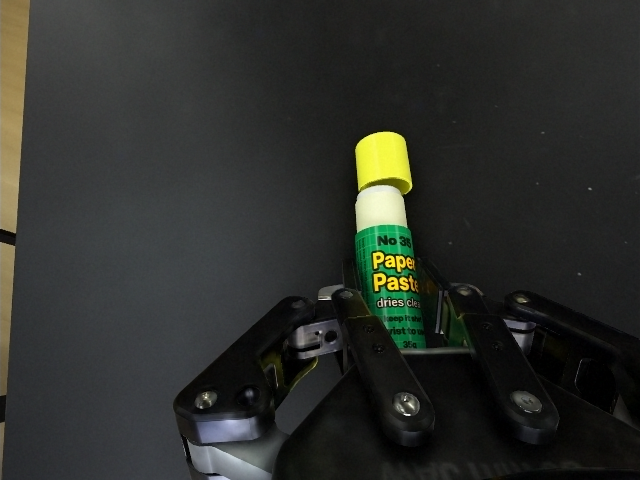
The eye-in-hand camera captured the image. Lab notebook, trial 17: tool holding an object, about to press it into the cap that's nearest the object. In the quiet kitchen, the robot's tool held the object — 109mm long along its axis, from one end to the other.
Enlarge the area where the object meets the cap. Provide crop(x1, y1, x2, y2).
crop(260, 160, 480, 380)
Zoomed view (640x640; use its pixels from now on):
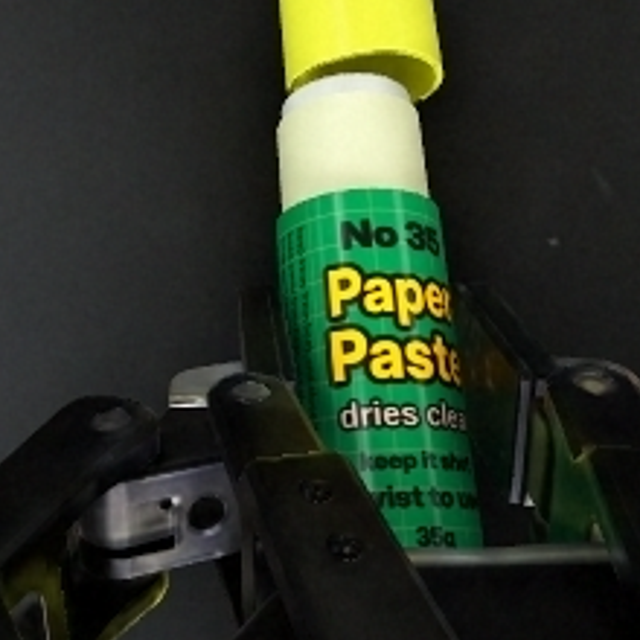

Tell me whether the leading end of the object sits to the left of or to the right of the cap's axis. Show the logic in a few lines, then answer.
Leading end at [344, 104], cap at [364, 87]
Gap along the axis ≈ 3.9 mm
Pushed straight in, it lands at [342, 86]
Its miss has a component of 21.0 px to the left
Scale that way ≈ 5.17 px/mm
Offset = 21.0 / 5.17 = 4.1 mm
Answer: left

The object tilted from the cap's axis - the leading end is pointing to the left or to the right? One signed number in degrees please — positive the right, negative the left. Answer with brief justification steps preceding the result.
Leading end at [344, 104]
50 mm back along its center line: [369, 354]
If it were straight, that would be at [372, 358]
The difference has a component of 2.7 px to the left
At about 5.74 px/mm, that's 2.7 / 5.74 = 0.5 mm
Its back end leans asin(0.5 / 50) = 1° that way, so its leading end points to the right
Answer: 1

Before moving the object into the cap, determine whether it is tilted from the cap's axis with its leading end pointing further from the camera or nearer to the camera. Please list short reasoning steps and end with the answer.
If it were straight, the object would be seen about 65° from end-on
It's seen about 61° from end-on
Its back end leans 65 - 61 = 4° nearer to the camera, so its leading end points further from the camera
Answer: further

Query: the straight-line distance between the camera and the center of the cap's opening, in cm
18.8 cm

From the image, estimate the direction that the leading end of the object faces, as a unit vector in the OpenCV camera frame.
[-0.02, -0.93, 0.37]
